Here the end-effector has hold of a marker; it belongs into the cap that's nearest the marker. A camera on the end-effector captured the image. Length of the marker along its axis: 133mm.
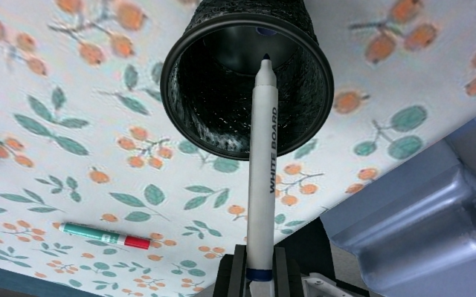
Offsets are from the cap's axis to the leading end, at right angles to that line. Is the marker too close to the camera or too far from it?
Too close
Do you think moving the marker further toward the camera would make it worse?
Yes
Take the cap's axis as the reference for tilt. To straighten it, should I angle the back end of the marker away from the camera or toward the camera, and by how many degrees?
Away from the camera, 3 degrees
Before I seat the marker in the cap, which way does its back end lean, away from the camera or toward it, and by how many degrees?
Toward the camera, by 3 degrees.
